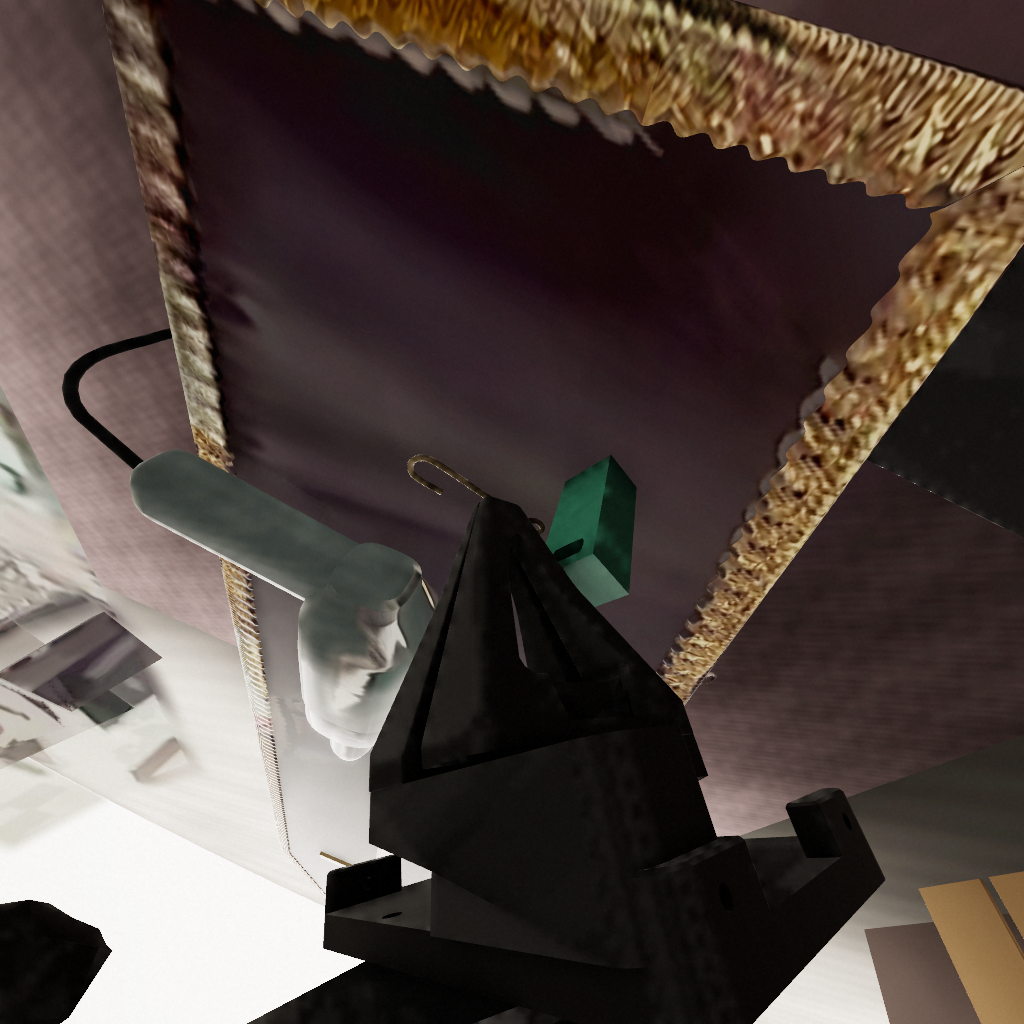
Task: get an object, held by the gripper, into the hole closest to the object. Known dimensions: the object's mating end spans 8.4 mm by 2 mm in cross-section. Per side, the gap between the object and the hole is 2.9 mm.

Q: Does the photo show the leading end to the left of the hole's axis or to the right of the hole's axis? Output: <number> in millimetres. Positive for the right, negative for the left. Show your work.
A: Leading end at (542, 532), hole at (567, 551)
Gap along the axis ≈ 10.5 mm
Pushed straight in, it lands at (561, 553)
Its miss has a component of 6.0 px to the left
Scale that way ≈ 2.86 px/mm
Offset = 6.0 / 2.86 = 2.1 mm
=> -2.1
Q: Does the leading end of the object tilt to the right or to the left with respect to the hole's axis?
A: Right
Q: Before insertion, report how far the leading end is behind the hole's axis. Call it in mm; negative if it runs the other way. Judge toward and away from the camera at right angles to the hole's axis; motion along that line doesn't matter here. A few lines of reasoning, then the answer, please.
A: Leading end at (542, 532), hole at (567, 551)
Gap along the axis ≈ 10.5 mm
Pushed straight in, it lands at (561, 553)
Its miss has a component of 2.2 px away from the viewer
Scale that way ≈ 1.27 px/mm
Offset = 2.2 / 1.27 = 1.7 mm
=> 1.7
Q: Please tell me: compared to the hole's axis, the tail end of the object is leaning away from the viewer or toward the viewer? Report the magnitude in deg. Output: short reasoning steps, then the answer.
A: If it were straight, the object would be seen about 68° from end-on
It's seen about 65° from end-on
Its tail end leans 68 - 65 = 3° toward the viewer, so its leading end points away from the viewer
=> 3° toward
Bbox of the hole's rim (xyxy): [550, 538, 583, 564]
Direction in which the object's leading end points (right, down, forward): [0.80, 0.50, 0.35]
